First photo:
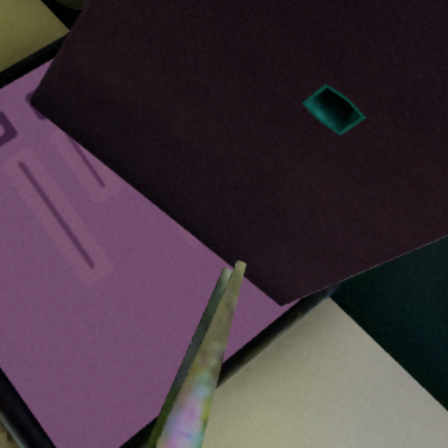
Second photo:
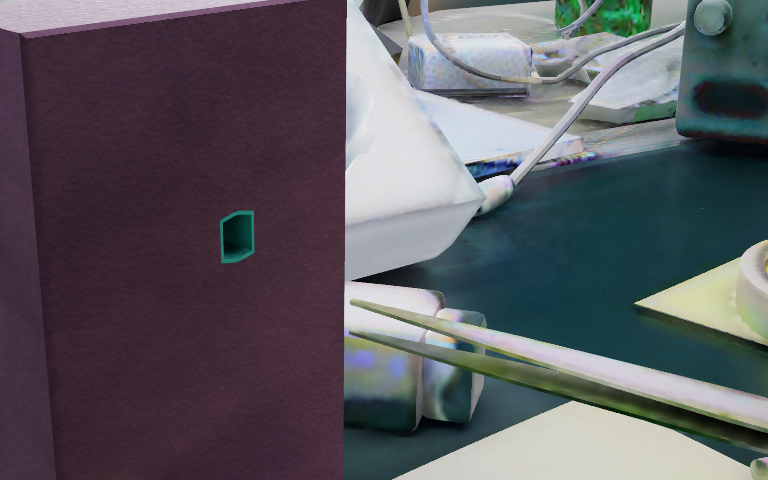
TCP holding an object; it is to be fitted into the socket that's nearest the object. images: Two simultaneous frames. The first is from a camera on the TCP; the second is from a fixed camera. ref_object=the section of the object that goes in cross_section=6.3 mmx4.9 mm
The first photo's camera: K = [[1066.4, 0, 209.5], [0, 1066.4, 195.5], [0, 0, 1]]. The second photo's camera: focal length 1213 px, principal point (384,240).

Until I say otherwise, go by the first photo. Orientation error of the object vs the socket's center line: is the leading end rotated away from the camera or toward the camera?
Toward

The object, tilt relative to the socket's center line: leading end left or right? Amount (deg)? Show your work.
Leading end at (234,265)
20 mm back along its center line: (189,399)
If it were straight, that would be at (157,379)
The difference has a component of 37.9 px right
At about 7.46 px/mm, that's 37.9 / 7.46 = 5.1 mm
Its rear end leans asin(5.1 / 20) = 15° that way, so its leading end points left
=> 15° left

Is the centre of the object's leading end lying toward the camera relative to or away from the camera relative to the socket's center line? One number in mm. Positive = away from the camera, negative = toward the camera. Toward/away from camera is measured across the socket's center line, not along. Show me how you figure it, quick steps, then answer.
The first photo: leading end at (234,265), socket at (333,110)
The second photo: leading end at (350,316), socket at (237,236)
Let g be the gap along the axis, d the offset away from the first photo's camera, and s the offset to the right in the first photo
s ≈ 0.8 mm
In the first photo it looks 25.8 mm out along the axis: 0.84 g + 0.54 d = 25.8
In the second photo it looks 5.9 mm across the axis (down is positive): 0.77 d - 0.64 s = 5.9
Solving: g = 25.4 mm, d = 8.3 mm
=> 8.3

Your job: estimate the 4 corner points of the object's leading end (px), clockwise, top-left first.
(222,267), (238,258), (247,263), (231,271)

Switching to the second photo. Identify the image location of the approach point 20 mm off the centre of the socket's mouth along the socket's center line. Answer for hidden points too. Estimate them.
(317,266)

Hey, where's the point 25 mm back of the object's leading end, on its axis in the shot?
(490,352)

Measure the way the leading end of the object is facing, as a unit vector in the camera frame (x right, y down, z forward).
[-0.89, -0.20, 0.42]

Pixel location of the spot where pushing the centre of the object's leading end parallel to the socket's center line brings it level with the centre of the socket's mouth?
(248,275)

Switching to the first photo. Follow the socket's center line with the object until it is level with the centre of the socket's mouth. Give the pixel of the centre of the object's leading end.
(321,138)
